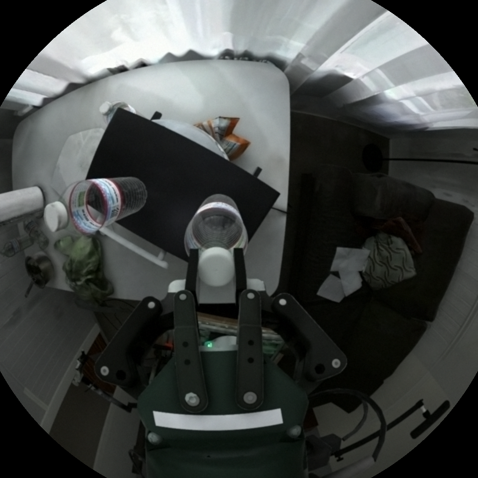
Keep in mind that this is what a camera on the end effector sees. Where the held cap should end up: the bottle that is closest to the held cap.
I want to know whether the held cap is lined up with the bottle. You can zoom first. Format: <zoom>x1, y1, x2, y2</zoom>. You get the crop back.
<zoom>170, 200, 270, 300</zoom>
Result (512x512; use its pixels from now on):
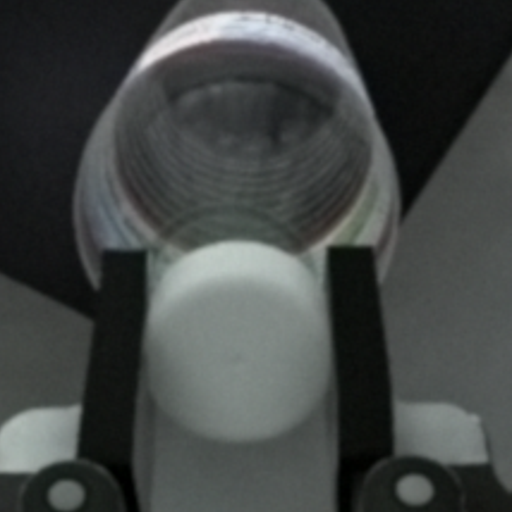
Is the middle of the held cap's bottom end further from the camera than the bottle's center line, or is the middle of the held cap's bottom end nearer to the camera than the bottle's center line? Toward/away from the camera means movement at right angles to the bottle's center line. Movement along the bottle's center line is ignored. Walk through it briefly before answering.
Leading end at (239, 329), bottle at (228, 289)
Gap along the axis ≈ 10.3 mm
Pushed straight on, it lands at (240, 299)
Its miss has a component of 9.0 px further from the camera
Scale that way ≈ 5.76 px/mm
Offset = 9.0 / 5.76 = 1.6 mm
Answer: Further
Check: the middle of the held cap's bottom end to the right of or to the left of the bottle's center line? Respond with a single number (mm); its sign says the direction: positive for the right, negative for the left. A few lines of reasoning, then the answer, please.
Leading end at (239, 329), bottle at (228, 289)
Gap along the axis ≈ 10.3 mm
Pushed straight on, it lands at (240, 299)
Its miss has a component of 12.9 px to the right
Scale that way ≈ 6.38 px/mm
Offset = 12.9 / 6.38 = 2.0 mm
Answer: +2.0
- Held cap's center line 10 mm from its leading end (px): (238, 359)
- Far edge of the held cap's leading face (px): (234, 410)
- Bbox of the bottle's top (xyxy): [139, 205, 318, 368]
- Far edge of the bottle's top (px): (223, 368)
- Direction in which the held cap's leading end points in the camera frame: [-0.10, -0.30, 0.95]
